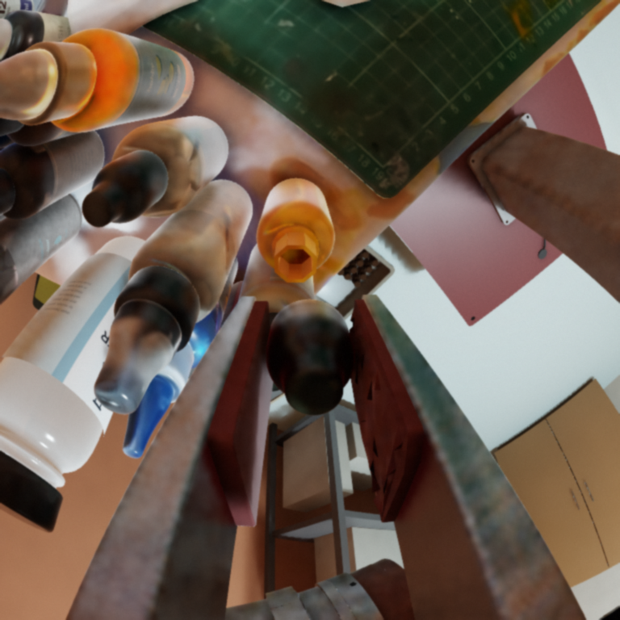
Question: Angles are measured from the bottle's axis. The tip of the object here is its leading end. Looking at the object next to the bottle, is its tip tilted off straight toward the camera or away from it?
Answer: Its tip is tilted off away from the camera.
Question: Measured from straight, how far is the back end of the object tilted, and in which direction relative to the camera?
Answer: 18°, toward the camera
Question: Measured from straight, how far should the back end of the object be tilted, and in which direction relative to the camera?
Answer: 18°, away from the camera
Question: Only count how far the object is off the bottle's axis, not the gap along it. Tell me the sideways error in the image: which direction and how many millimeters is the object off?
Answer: Right, 3.2 mm
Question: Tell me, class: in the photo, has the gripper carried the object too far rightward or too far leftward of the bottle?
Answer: It has carried it too far rightward.
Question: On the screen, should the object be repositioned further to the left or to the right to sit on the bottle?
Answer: It should be repositioned further to the left.
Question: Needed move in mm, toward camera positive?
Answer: 1.4 mm
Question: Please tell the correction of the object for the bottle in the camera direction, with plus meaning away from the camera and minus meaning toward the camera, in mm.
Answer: -1.4 mm
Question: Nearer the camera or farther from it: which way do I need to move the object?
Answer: Nearer the camera.
